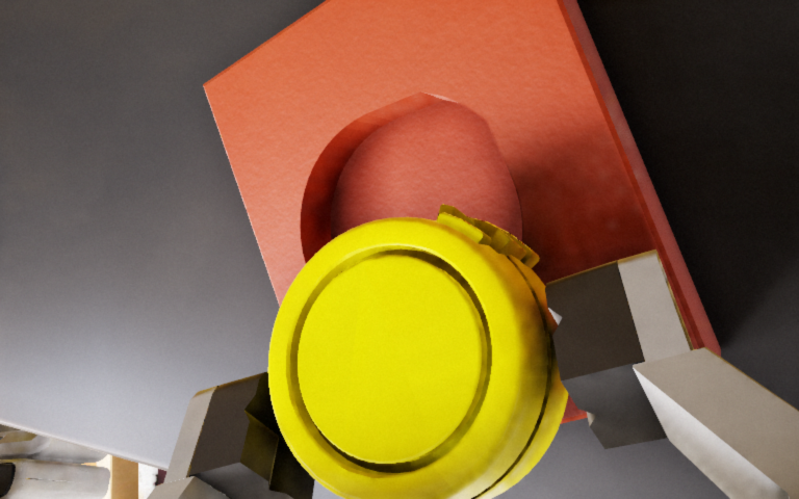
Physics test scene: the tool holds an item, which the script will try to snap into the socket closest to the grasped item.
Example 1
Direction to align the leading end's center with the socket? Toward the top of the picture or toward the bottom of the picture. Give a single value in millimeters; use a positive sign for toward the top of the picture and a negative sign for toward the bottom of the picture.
23.6
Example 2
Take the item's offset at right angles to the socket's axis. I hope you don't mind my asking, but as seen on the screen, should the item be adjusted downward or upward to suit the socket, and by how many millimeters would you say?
Upward, 23.6 mm
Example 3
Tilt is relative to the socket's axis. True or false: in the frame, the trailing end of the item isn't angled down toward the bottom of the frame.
True
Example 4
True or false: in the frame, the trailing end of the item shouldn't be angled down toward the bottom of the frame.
False
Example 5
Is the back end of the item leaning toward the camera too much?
Yes
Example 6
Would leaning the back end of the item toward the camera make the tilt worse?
Yes
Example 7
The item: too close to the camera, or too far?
Too close
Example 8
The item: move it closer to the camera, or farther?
Farther
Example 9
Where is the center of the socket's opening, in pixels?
(403, 224)
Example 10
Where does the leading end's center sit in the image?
(437, 357)
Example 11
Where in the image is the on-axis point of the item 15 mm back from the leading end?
(396, 349)
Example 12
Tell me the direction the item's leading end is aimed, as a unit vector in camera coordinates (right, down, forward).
[0.44, 0.22, 0.87]
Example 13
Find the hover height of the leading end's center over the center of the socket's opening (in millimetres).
9.9 mm
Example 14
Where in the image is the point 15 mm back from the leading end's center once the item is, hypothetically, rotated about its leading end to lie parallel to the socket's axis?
(395, 382)
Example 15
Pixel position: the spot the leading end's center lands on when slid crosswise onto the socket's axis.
(377, 226)
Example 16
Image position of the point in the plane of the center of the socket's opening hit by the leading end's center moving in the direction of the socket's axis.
(459, 344)
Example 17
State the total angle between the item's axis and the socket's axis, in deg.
17°
